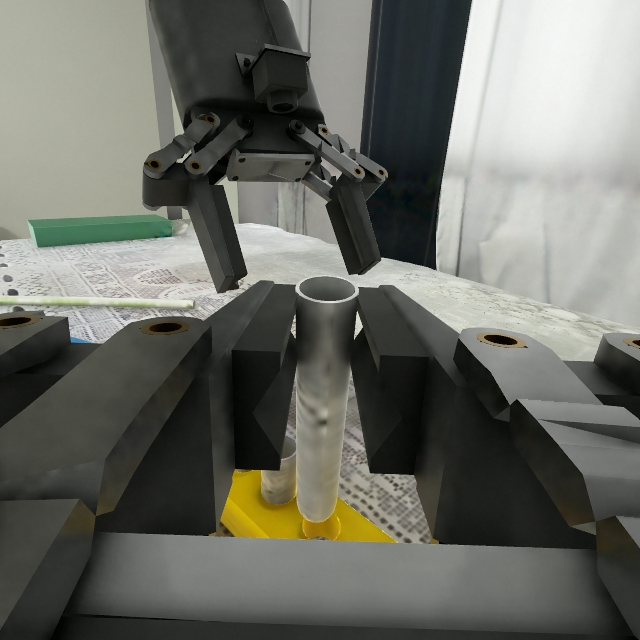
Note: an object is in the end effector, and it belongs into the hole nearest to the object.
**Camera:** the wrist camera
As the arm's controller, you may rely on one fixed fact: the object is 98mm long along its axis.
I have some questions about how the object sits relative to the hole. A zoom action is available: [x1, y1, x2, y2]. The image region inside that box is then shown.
[190, 350, 480, 640]
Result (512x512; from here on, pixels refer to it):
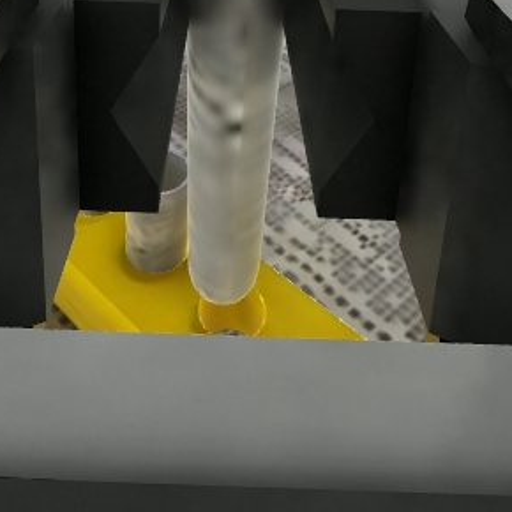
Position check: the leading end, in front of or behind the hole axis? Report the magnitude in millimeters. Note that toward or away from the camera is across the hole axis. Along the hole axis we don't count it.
In front, 6.8 mm
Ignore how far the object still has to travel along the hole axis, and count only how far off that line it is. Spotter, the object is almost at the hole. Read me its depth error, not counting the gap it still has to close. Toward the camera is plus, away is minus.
+6.8 mm
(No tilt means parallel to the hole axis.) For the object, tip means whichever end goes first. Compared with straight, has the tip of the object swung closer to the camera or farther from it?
farther
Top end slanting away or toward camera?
toward
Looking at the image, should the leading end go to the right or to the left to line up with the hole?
Right
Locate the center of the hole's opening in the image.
(232,309)
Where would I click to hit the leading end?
(222,279)
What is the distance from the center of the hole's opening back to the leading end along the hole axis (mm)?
17.8 mm
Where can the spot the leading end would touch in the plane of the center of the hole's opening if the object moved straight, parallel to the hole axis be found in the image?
(219,334)
